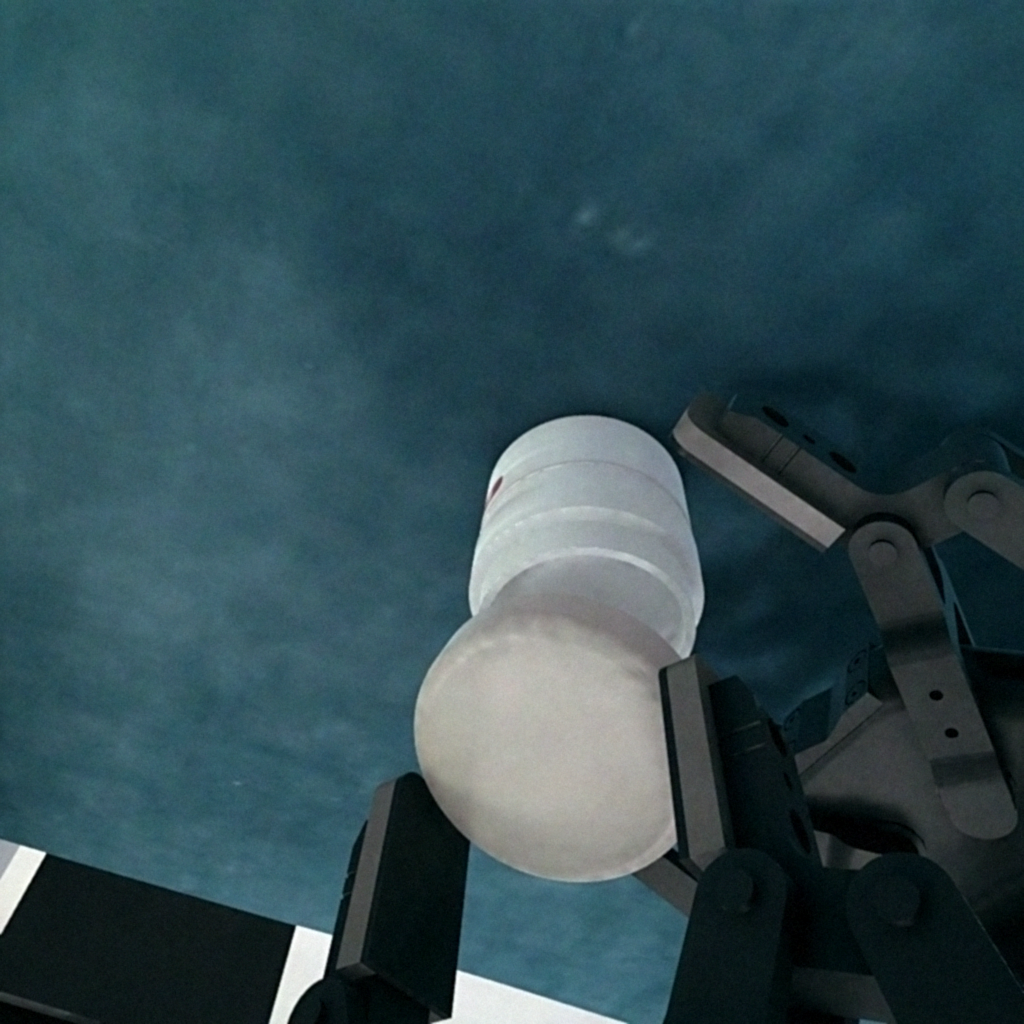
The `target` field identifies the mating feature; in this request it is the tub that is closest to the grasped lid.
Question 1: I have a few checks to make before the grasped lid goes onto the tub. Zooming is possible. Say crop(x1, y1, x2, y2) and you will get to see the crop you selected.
crop(220, 380, 780, 940)
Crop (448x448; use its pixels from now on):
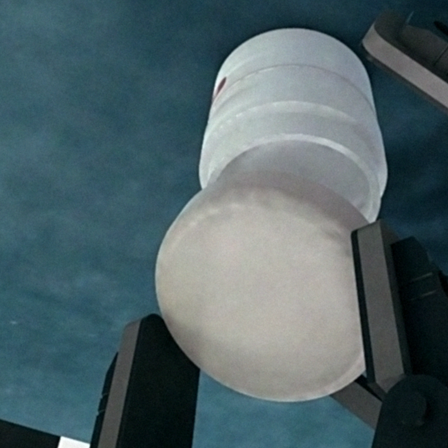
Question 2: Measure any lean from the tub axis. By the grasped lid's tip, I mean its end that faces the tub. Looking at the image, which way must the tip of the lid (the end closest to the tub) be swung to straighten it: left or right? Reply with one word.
left
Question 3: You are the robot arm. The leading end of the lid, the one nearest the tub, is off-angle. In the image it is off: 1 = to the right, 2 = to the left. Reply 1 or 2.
1
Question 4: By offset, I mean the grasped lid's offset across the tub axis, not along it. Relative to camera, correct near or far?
Near
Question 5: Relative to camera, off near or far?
Far
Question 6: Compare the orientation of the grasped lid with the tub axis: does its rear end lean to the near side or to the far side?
near side
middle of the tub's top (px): (292, 202)
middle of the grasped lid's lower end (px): (275, 276)
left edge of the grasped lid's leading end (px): (168, 261)
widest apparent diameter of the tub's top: 173 px
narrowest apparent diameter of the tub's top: 126 px
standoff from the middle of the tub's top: 16.1 mm
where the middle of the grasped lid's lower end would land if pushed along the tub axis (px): (276, 228)
